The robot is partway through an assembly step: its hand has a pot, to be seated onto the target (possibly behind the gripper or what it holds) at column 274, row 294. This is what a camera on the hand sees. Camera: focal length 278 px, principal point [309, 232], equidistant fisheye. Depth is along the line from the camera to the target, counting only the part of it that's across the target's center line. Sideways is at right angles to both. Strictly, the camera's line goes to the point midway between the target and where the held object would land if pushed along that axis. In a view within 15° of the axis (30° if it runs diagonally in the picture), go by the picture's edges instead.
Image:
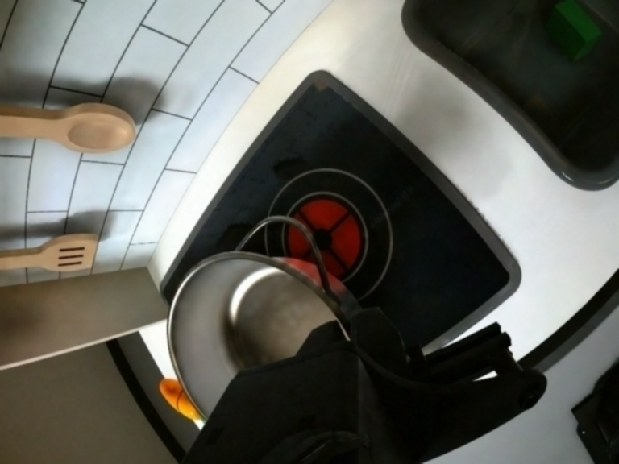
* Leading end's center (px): [292, 339]
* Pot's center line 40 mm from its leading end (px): [259, 363]
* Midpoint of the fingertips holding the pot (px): [354, 335]
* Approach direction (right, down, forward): [0.47, -0.06, 0.88]
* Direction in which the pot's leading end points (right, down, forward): [0.38, 0.00, 0.92]
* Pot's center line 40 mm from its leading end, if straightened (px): [253, 365]
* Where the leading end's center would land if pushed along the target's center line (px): [305, 329]
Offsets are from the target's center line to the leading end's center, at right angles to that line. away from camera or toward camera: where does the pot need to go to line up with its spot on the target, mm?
away from camera, 8.4 mm
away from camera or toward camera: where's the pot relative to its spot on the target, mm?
toward camera, 8.4 mm
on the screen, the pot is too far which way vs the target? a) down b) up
a
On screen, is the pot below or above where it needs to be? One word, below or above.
below
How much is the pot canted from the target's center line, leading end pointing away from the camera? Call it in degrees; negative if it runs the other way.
+6.8
